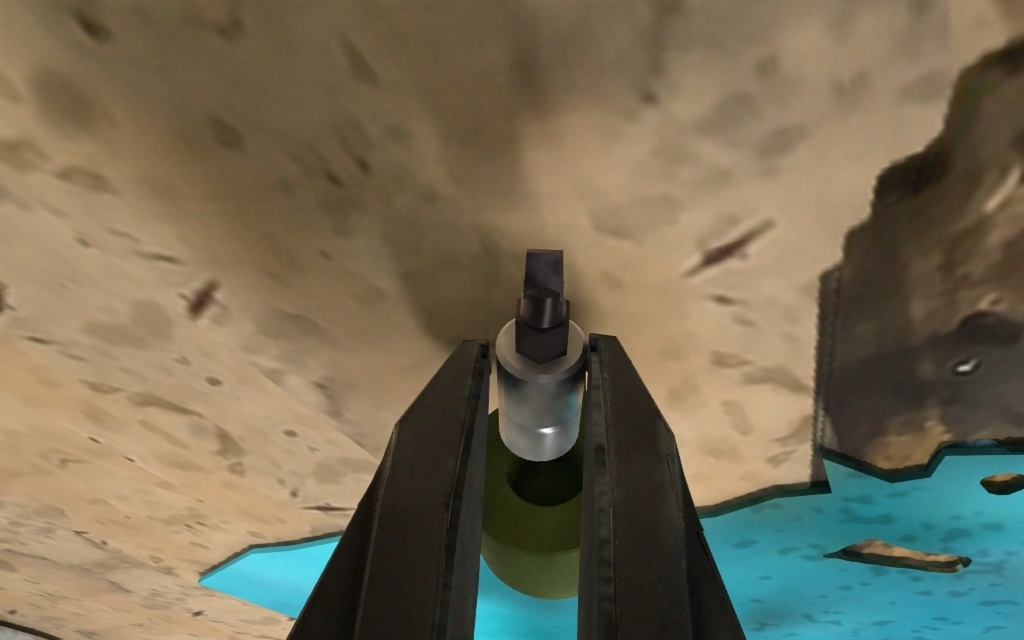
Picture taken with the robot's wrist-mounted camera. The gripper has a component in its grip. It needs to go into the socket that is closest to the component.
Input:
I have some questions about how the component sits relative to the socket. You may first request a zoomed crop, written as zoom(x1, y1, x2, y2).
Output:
zoom(310, 150, 800, 640)
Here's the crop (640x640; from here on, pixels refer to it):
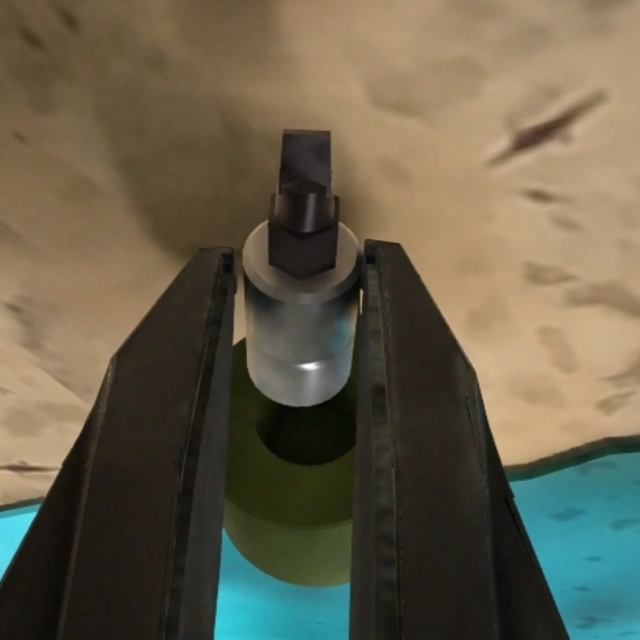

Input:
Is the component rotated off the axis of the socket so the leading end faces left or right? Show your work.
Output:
Leading end at (299, 363)
30 mm back along its center line: (305, 174)
If it were straight, that would be at (278, 181)
The difference has a component of 27.1 px right
At about 11.42 px/mm, that's 27.1 / 11.42 = 2.4 mm
Its tail end leans asin(2.4 / 30) = 5° that way, so its leading end points left
Final answer: Left

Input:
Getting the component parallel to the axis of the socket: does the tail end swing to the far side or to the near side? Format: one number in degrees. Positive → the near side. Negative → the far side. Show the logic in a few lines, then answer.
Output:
Leading end at (299, 363)
30 mm back along its center line: (305, 174)
If it were straight, that would be at (278, 181)
The difference has a component of 4.6 px to the far side
At about 8.21 px/mm, that's 4.6 / 8.21 = 0.6 mm
Its tail end leans asin(0.6 / 30) = 1° that way, so its leading end points to the near side
Final answer: 1

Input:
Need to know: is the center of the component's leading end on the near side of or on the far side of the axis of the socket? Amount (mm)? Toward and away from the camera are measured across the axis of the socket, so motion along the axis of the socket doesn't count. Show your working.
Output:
Leading end at (299, 363), socket at (309, 412)
Gap along the axis ≈ 20.8 mm
Pushed straight in, it lands at (308, 447)
Its miss has a component of 34.3 px to the near side
Scale that way ≈ 6.81 px/mm
Offset = 34.3 / 6.81 = 5.0 mm
Final answer: 5.0 mm to the near side

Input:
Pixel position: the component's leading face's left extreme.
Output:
(247, 366)

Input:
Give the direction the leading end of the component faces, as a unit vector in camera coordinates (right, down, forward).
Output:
[0.01, 0.67, 0.74]

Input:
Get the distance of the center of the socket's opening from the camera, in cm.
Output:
11.9 cm

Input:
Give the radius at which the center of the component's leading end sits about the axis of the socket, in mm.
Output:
5.1
